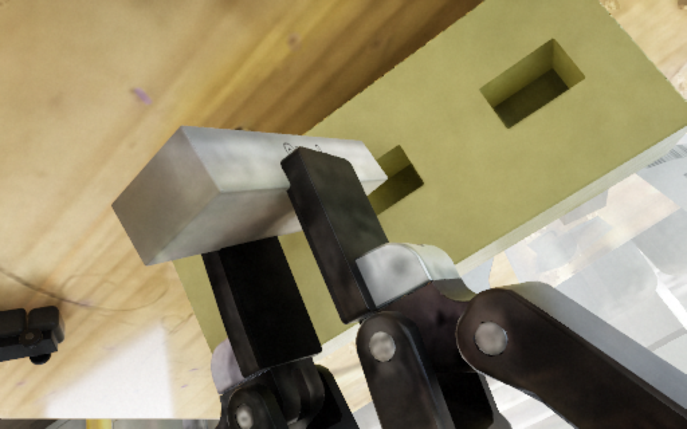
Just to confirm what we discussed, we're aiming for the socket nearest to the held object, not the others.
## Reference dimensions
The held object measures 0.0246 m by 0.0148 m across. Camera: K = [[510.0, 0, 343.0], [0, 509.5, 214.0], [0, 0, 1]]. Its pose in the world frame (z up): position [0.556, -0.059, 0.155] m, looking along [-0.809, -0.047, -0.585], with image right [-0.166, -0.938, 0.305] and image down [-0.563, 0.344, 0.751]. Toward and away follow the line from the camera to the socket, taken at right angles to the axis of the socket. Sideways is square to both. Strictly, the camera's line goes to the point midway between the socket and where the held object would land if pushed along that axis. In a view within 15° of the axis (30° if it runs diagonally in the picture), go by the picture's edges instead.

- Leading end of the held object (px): (346, 183)
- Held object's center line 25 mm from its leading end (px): (305, 186)
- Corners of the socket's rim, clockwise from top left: (335, 187), (399, 143), (424, 184), (358, 227)
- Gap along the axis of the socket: 12.2 mm
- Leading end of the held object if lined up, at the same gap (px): (366, 179)
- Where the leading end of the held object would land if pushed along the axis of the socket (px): (359, 189)
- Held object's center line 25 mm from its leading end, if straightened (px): (313, 166)
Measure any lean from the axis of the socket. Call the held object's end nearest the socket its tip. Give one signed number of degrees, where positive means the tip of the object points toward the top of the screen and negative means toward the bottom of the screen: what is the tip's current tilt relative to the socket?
14
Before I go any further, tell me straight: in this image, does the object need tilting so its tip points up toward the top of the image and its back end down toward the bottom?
No
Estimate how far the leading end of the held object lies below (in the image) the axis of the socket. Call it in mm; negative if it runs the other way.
4.1
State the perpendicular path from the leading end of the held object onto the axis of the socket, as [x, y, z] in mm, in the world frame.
[1.5, -6.1, 2.4]
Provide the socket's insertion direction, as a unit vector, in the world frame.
[-0.88, -0.34, -0.33]
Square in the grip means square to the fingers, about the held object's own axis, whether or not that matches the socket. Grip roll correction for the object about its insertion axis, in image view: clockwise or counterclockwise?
clockwise
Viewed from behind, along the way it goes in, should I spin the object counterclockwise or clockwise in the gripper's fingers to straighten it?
clockwise
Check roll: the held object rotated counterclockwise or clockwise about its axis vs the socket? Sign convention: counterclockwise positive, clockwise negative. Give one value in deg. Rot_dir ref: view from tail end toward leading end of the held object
2
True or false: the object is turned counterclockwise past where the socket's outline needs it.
True
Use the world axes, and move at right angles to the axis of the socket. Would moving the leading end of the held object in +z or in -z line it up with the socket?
+z
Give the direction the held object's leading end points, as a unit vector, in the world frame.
[-0.74, -0.50, -0.45]
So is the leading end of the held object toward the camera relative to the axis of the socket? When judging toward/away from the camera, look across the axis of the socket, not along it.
No
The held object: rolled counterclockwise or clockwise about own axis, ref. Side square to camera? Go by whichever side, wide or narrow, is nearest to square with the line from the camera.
Counterclockwise
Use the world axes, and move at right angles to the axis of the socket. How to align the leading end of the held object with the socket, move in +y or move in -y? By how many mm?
-y, 6.1 mm
